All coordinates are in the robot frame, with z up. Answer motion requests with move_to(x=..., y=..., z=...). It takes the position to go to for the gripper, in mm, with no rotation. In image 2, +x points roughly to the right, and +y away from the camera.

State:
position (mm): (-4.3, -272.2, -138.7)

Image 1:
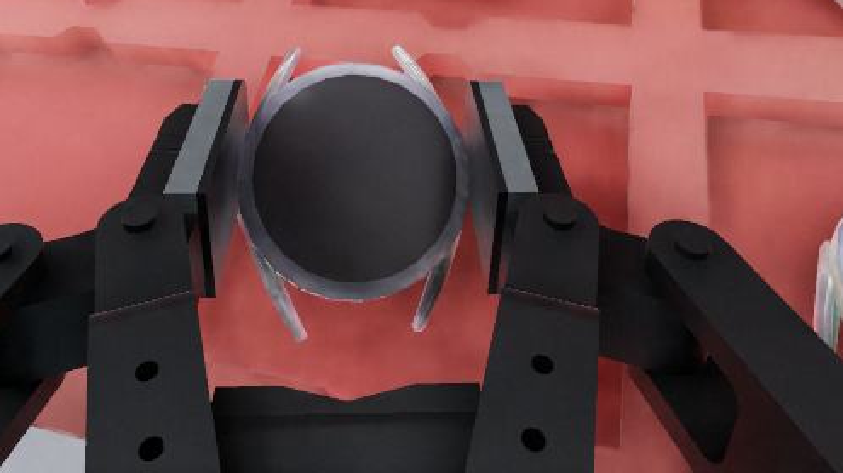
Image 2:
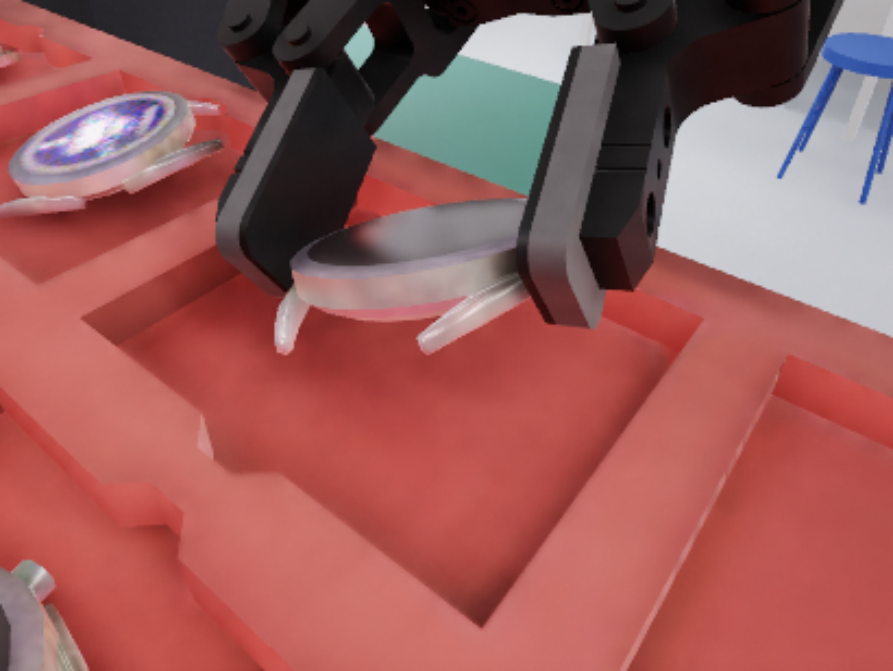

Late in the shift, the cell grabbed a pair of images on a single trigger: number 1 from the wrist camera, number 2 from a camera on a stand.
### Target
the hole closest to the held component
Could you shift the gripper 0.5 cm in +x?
move_to(x=0.7, y=-272.2, z=-138.7)

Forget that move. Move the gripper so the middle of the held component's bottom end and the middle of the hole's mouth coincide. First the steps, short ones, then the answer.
Now at (-4.3, -272.2, -138.7)
Move by (-7.1, 7.1, -12.2)
x: -4.3 - 7.1 = -11.4
y: -272.2 + 7.1 = -265.1
z: -138.7 - 12.2 = -150.9
So: move_to(x=-11.4, y=-265.1, z=-150.9)
